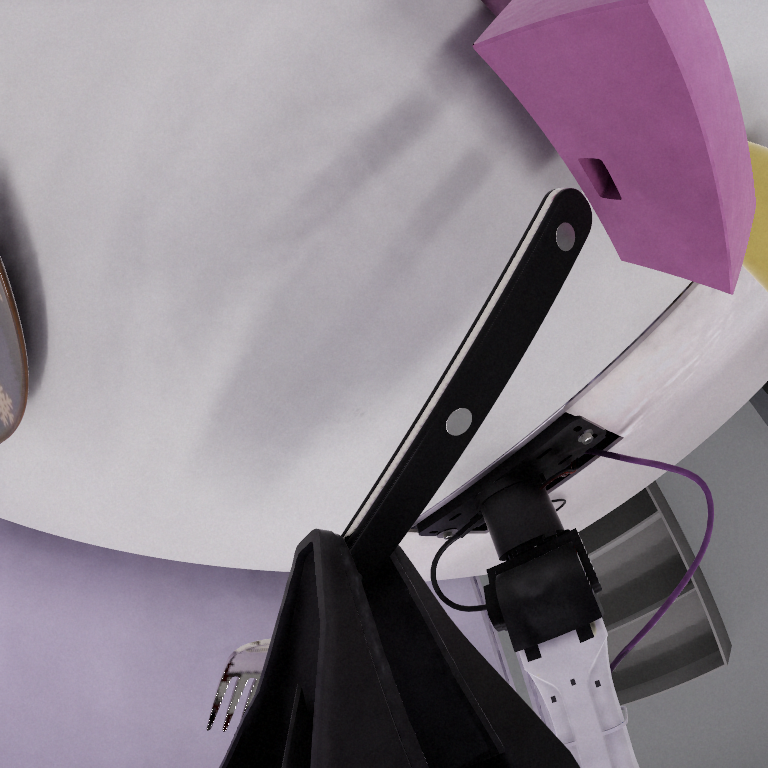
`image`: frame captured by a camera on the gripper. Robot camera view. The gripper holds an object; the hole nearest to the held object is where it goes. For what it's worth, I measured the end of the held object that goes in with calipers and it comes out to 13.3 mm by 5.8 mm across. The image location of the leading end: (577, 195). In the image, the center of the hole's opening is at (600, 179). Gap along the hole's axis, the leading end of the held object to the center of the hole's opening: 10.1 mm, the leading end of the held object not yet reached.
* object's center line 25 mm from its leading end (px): (531, 281)
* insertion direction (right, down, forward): [0.51, -0.85, -0.13]
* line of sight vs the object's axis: 58.5 deg
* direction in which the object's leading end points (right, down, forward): [0.51, -0.85, -0.14]
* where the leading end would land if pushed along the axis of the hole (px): (592, 165)
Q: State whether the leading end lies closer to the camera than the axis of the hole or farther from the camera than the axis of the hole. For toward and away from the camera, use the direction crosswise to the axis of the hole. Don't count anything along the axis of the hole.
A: closer
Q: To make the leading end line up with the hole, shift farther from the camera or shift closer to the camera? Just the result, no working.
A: farther
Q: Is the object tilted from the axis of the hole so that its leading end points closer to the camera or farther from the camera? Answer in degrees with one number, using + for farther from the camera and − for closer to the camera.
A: -0.4
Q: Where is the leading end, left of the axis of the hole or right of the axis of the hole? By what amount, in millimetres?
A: 3 mm left
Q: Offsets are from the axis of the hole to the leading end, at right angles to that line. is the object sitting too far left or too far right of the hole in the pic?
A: too far left
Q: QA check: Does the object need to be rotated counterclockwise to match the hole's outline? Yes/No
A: No
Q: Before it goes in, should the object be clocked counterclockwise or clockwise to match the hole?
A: clockwise
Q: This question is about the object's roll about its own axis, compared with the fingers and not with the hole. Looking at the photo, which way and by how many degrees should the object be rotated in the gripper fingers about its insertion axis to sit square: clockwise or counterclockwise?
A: clockwise, 5.1°
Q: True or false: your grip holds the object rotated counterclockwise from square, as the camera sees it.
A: True
